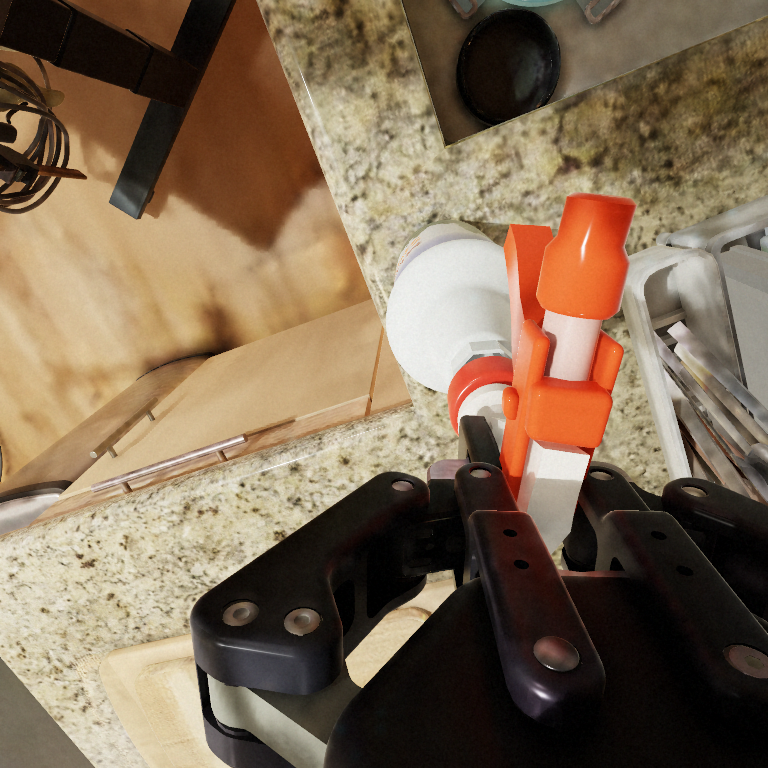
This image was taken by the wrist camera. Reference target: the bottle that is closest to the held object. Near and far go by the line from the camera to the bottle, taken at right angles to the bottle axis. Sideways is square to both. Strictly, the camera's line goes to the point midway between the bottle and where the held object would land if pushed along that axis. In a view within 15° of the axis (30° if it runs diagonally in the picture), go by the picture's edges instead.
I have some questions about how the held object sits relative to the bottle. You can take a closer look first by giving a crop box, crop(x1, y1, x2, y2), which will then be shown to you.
crop(350, 260, 600, 510)
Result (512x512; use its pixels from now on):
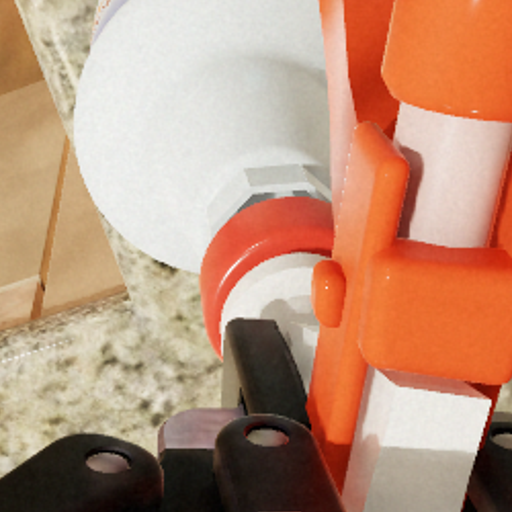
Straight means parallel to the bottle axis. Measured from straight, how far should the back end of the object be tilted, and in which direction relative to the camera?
2°, toward the camera
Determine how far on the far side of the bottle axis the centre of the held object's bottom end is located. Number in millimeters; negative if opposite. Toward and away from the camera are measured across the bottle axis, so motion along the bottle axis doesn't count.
4.6
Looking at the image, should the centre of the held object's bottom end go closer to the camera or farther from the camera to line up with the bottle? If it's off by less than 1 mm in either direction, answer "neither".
closer
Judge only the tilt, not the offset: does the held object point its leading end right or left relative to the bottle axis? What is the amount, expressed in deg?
1° right
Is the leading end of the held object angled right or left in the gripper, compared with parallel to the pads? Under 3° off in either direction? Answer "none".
none
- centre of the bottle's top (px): (280, 249)
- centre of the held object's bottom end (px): (288, 279)
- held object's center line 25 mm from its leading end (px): (308, 345)
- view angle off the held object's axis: 27°
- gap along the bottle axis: 3.8 mm
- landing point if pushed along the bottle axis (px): (285, 271)
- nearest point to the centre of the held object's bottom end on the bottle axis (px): (283, 256)
